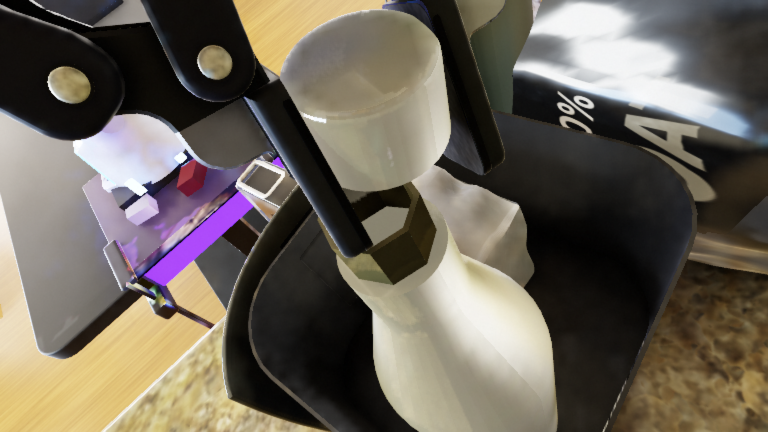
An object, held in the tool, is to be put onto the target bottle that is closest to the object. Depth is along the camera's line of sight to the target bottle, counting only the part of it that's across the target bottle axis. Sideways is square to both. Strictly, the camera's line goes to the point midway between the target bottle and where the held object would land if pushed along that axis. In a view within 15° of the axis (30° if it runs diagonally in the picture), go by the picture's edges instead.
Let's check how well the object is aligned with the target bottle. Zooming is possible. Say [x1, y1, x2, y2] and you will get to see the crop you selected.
[230, 0, 540, 310]
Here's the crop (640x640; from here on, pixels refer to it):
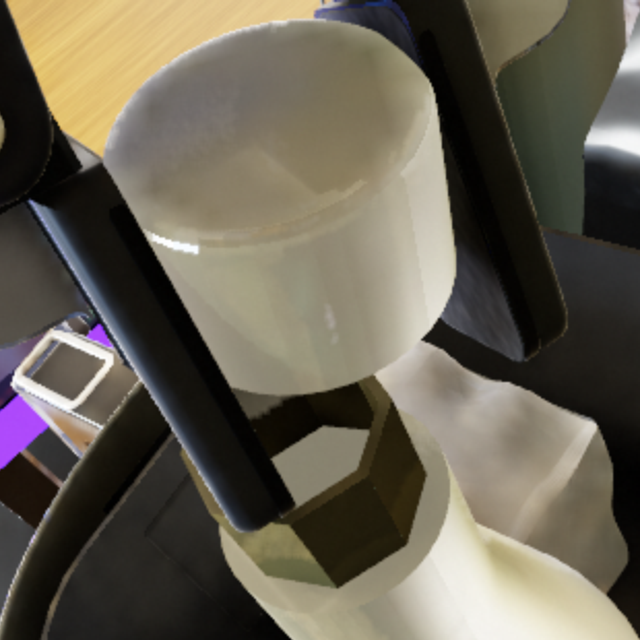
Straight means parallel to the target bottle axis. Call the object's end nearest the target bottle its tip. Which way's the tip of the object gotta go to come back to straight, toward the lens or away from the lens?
Toward
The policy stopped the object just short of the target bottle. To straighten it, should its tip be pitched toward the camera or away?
Its tip should be pitched toward the camera.
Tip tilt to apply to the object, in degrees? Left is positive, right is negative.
-7°
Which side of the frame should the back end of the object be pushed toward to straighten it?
Left
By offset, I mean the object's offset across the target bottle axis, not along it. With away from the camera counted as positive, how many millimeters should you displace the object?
-5.1 mm
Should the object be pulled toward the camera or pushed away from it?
pulled
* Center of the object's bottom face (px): (307, 274)
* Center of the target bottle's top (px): (282, 425)
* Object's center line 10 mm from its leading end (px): (285, 202)
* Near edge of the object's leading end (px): (369, 376)
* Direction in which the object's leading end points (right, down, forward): [0.19, 0.53, 0.82]
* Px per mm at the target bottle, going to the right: 8.9
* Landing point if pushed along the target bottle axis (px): (345, 351)
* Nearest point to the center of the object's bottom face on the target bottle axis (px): (236, 355)
